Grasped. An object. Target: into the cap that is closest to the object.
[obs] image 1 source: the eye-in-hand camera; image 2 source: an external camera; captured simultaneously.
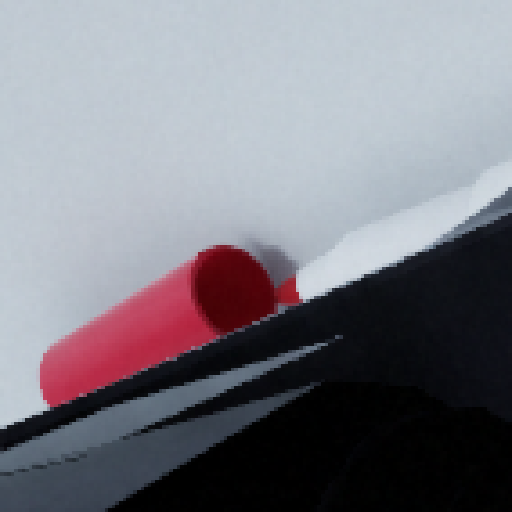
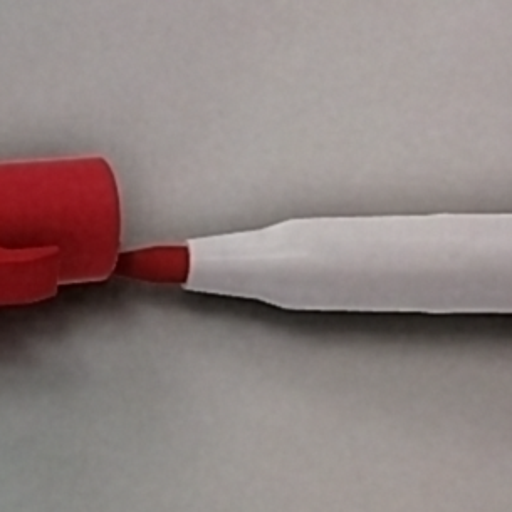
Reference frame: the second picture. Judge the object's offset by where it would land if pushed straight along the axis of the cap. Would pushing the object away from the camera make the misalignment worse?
Yes
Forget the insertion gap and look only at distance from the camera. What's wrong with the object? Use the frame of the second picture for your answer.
Too far from the camera.
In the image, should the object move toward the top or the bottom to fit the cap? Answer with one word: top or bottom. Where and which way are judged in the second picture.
top
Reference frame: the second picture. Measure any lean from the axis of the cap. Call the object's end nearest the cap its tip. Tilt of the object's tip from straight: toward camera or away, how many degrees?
Away, 6°
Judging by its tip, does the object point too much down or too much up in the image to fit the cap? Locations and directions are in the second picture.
up
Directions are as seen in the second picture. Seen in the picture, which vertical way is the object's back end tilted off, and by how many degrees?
Down, 4°
